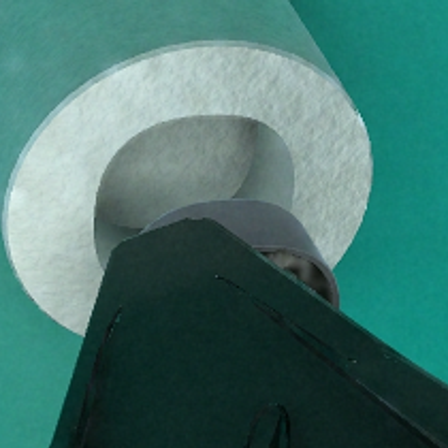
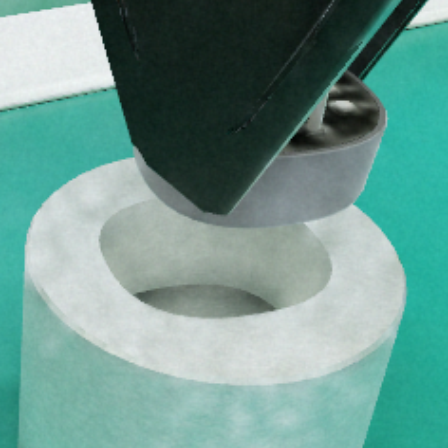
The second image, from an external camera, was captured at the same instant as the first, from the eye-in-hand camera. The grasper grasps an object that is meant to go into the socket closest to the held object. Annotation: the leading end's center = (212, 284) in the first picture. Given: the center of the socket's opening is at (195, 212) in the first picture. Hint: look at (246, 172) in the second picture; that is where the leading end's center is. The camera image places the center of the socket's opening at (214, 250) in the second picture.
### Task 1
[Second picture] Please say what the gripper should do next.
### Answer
Move the object 2.2 mm to the left. Then push it straight in.
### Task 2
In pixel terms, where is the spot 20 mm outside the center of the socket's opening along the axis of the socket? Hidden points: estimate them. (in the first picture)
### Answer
(239, 316)
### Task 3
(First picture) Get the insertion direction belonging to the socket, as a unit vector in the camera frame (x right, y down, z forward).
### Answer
[-0.29, -0.64, 0.71]
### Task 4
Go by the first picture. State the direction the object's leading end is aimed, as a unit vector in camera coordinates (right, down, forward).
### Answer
[-0.28, -0.65, 0.71]
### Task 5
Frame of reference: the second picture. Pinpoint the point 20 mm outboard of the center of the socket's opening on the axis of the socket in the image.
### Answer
(237, 109)
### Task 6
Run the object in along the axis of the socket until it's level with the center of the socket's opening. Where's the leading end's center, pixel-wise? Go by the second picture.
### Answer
(232, 251)
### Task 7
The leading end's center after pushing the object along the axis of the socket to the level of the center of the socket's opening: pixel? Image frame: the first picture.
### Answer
(188, 226)
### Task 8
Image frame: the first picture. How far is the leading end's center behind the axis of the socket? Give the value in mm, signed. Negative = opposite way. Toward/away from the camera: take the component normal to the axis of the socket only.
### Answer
+1.7
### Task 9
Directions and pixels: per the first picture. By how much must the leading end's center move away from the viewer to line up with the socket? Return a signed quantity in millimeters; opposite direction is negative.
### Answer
-1.7
